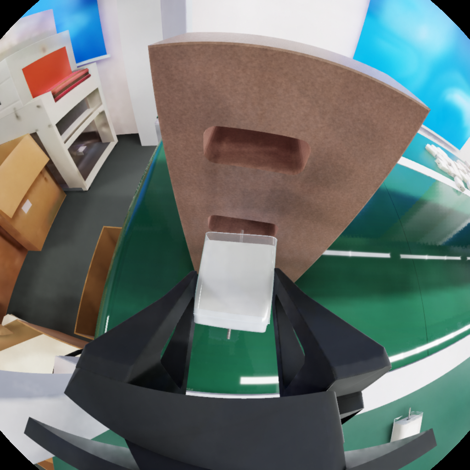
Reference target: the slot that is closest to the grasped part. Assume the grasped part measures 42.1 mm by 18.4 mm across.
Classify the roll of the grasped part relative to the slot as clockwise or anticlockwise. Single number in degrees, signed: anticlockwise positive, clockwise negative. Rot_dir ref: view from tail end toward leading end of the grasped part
10
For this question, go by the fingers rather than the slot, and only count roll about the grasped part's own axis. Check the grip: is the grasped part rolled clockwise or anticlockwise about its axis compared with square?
Anticlockwise
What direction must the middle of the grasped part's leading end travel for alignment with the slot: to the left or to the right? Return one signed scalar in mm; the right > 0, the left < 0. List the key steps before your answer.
Leading end at (242, 230), slot at (242, 228)
Gap along the axis ≈ 1.5 mm
Pushed straight in, it lands at (242, 228)
Its miss has a component of 0.3 px to the right
Scale that way ≈ 1.64 px/mm
Offset = 0.3 / 1.64 = 0.2 mm
Final answer: -0.2
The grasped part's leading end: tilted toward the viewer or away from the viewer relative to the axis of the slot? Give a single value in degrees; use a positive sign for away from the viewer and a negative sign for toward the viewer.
-9
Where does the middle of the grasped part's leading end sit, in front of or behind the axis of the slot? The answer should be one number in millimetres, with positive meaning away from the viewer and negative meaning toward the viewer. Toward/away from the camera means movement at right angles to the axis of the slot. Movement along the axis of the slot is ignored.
0.0
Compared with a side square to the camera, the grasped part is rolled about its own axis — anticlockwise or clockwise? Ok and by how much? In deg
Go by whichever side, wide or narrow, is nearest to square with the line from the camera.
8 deg anticlockwise
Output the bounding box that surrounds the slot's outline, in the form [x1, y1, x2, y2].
[207, 215, 278, 239]
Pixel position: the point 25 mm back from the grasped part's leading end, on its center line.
(237, 270)
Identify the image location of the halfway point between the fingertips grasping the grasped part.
(234, 277)
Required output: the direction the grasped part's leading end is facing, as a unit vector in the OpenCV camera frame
[0.13, -0.92, 0.37]
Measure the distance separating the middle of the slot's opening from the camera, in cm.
12.8 cm
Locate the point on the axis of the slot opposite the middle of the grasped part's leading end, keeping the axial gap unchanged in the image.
(242, 230)
